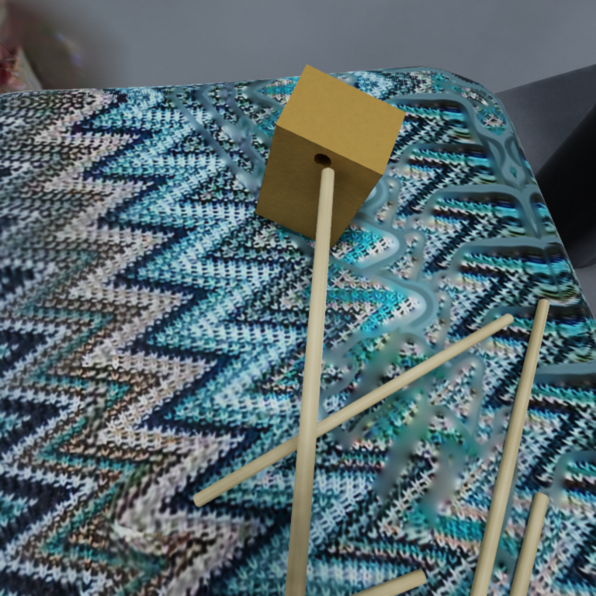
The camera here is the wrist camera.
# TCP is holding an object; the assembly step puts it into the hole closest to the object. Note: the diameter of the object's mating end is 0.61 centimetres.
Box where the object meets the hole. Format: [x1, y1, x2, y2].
[270, 120, 370, 220]
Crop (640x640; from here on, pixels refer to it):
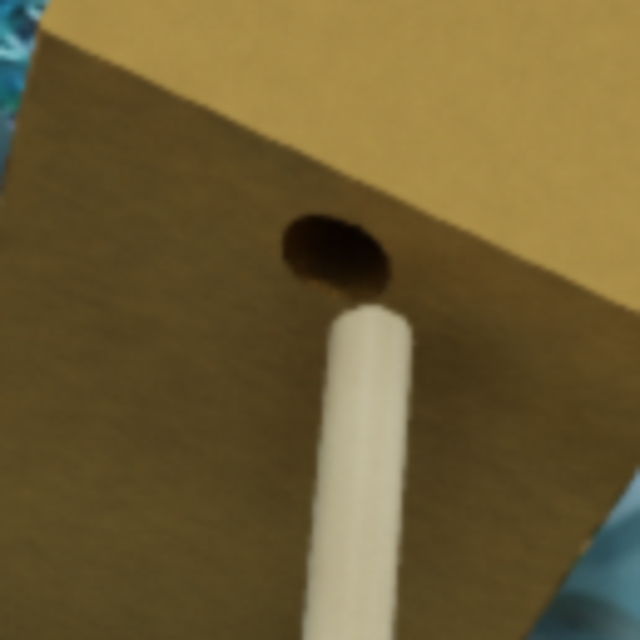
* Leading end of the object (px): (372, 324)
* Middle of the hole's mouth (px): (336, 258)
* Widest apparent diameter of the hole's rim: 117 px
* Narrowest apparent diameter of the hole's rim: 76 px
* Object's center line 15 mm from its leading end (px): (358, 495)
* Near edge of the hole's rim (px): (351, 222)
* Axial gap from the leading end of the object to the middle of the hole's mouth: 3 mm
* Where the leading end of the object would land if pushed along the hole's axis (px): (385, 293)
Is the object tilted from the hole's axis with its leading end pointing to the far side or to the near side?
Far side
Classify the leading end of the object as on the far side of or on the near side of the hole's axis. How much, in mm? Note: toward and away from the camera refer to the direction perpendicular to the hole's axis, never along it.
1 mm to the far side
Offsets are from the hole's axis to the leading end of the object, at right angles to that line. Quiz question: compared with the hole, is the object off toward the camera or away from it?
Away from it
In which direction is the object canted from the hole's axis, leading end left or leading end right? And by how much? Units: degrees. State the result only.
15° left
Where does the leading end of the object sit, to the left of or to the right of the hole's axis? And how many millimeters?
4 mm right
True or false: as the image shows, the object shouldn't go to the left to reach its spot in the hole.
False
